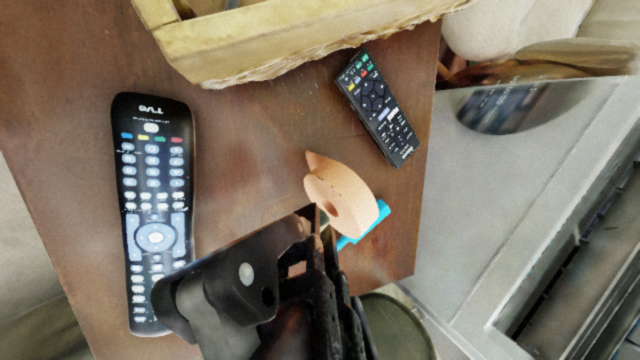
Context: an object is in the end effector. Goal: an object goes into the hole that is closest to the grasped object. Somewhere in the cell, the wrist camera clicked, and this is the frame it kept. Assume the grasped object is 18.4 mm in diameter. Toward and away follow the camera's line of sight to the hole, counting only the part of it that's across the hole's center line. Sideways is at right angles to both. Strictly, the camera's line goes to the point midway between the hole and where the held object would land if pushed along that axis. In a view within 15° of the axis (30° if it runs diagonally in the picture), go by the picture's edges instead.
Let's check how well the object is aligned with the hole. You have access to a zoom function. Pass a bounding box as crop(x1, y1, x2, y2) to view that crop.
crop(270, 150, 370, 250)
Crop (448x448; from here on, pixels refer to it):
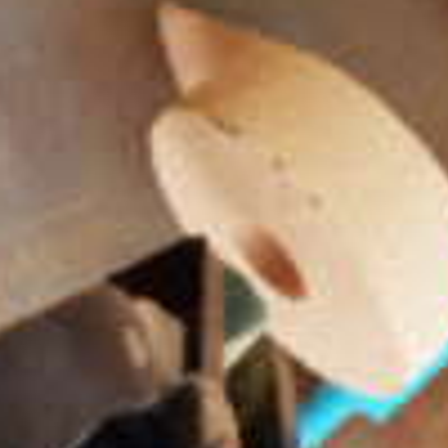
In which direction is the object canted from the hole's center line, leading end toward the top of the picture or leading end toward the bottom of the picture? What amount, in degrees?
6° up
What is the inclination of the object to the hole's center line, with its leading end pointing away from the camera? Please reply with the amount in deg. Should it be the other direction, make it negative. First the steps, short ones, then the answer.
If it were straight, the object would be seen about 73° from end-on
It's seen about 69° from end-on
Its rear end leans 73 - 69 = 4° nearer to the camera, so its leading end points further from the camera
Final answer: 4
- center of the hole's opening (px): (266, 258)
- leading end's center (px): (229, 287)
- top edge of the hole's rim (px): (230, 216)
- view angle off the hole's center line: 71°
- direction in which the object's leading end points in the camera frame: [0.64, -0.62, 0.45]
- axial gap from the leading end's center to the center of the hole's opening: 9.7 mm
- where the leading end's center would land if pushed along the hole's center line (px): (268, 253)
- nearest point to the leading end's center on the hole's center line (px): (228, 292)
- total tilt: 8°
